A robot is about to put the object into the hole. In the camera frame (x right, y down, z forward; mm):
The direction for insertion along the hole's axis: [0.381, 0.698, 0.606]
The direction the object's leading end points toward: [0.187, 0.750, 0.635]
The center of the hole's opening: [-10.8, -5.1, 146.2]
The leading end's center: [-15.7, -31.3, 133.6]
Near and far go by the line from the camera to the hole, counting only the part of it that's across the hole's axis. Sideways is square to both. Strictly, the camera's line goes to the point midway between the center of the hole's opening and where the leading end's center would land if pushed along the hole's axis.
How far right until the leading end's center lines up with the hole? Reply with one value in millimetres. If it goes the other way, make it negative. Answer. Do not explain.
-8.3

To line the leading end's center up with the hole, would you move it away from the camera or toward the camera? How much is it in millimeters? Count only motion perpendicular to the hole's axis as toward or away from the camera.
Toward, 5.1 mm

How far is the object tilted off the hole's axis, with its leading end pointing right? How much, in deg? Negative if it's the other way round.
-11
